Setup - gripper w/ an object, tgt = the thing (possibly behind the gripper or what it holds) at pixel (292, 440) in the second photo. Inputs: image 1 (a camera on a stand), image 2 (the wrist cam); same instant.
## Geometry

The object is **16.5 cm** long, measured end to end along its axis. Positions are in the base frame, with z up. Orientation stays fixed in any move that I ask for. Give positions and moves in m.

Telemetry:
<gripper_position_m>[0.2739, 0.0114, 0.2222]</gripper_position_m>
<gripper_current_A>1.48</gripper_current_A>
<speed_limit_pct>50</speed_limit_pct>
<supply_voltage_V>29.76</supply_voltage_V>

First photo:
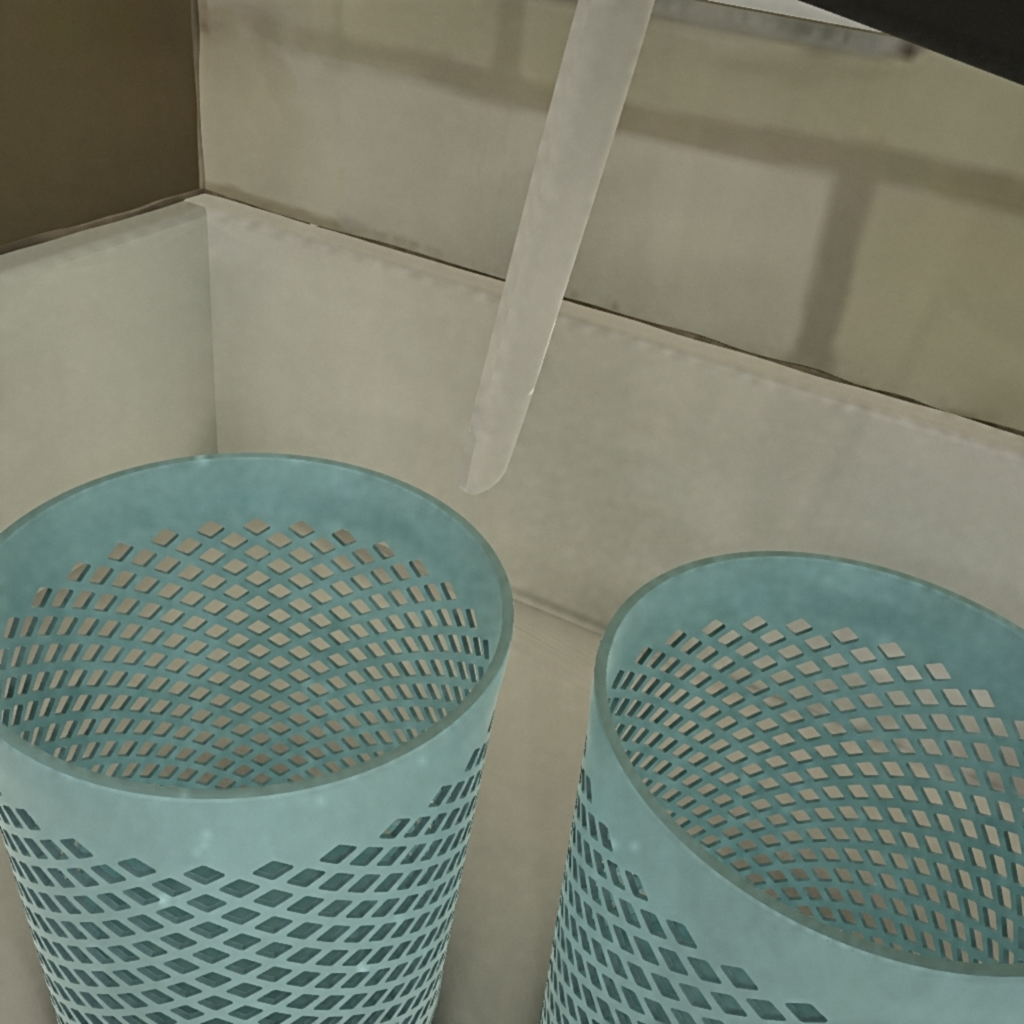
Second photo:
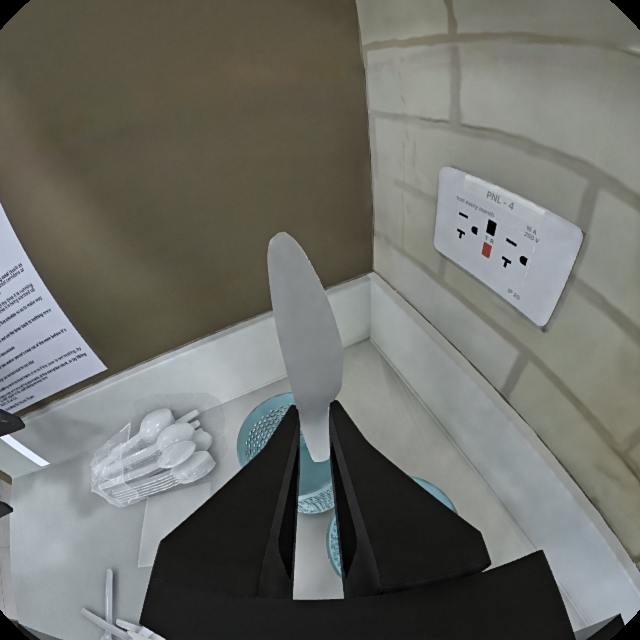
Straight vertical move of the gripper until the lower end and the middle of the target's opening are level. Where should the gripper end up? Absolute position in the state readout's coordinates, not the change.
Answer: [0.2739, 0.0114, 0.1944]
